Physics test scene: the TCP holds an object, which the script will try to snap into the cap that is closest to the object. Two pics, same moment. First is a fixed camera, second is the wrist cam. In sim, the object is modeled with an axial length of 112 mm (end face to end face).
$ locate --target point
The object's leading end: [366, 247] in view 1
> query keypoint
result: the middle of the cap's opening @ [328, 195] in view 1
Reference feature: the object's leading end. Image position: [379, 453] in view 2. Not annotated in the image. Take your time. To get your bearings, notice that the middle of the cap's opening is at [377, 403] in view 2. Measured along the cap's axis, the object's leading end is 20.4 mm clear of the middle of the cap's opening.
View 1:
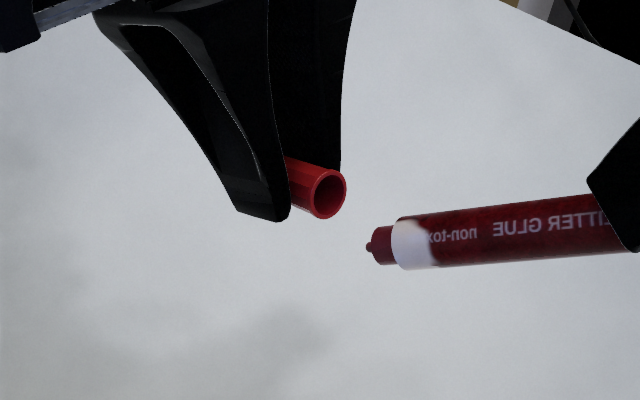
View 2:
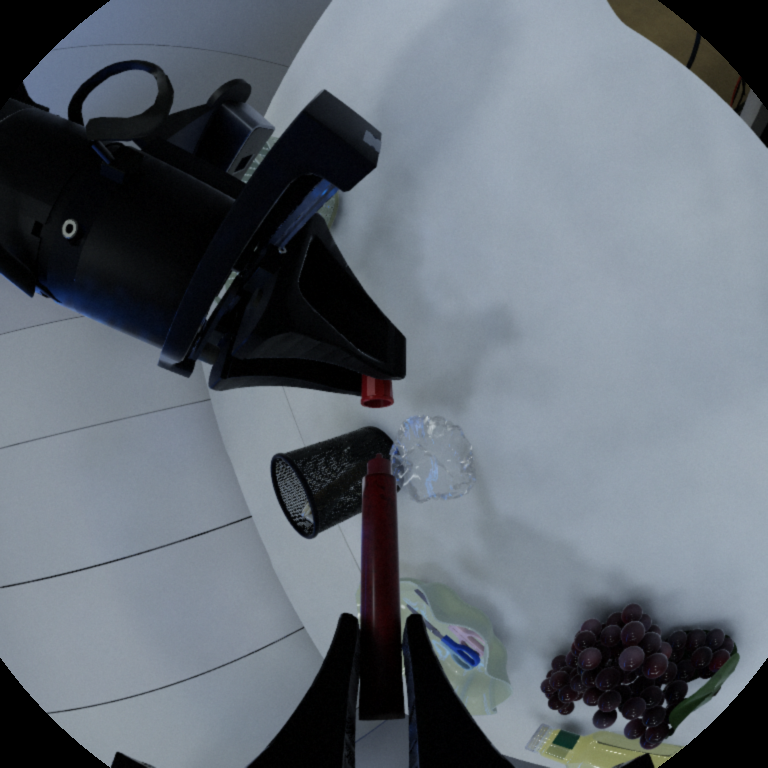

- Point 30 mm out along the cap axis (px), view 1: [407, 224]
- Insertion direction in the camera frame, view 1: [-0.68, -0.26, 0.68]
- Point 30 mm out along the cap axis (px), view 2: [379, 472]
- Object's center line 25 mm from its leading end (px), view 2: [379, 505]
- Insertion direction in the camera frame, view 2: [-0.04, -0.94, 0.35]
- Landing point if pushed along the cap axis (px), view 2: [377, 409]
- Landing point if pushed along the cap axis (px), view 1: [315, 226]
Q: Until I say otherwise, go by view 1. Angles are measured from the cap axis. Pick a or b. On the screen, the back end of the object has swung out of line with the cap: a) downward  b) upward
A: b
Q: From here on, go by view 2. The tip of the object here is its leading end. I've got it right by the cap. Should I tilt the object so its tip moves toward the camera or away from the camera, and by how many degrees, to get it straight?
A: Tip toward the camera, 22°
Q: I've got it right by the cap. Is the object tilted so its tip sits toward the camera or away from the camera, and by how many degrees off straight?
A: Tip away from the camera, 22°
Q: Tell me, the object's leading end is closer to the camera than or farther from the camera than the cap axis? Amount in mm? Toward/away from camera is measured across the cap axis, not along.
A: 9.8 mm farther
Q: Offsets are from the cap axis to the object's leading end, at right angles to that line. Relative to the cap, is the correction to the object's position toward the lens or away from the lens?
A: Toward the lens
